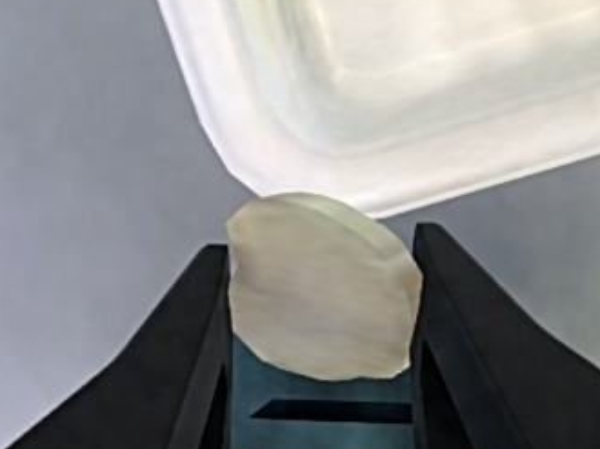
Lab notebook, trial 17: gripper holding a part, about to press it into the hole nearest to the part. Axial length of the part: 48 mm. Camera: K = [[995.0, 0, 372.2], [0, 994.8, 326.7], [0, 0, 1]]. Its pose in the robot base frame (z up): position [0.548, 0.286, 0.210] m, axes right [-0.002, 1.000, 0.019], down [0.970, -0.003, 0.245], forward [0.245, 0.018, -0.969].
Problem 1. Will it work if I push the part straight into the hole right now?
No. Tilt the part's back end 22 deg further from the camera, pivoting on its leading end. Move the part 5 mm nearer to the camera. Then slide it straight in.
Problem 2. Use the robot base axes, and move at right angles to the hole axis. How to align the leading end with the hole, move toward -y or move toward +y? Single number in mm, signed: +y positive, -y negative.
+1
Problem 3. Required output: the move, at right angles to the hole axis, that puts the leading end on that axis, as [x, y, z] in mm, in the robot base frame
[2.4, 0.9, 4.4]
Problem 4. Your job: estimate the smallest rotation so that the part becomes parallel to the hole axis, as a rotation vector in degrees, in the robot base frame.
[2, -22, 0]
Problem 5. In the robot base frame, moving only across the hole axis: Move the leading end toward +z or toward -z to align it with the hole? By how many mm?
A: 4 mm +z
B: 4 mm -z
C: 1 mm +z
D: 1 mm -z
A
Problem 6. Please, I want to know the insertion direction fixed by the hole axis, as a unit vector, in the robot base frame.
[0.87, 0.08, -0.49]
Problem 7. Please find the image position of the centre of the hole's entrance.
[345, 411]
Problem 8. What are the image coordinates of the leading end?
[337, 374]
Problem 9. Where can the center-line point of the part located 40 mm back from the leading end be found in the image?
[308, 234]
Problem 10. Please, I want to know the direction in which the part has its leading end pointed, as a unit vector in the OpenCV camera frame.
[0.05, 0.42, 0.91]
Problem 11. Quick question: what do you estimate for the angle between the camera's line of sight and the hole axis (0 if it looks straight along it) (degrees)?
42 deg
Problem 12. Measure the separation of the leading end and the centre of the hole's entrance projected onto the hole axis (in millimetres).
2 mm
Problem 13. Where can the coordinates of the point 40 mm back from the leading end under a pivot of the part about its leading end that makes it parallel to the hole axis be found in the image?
[304, 134]
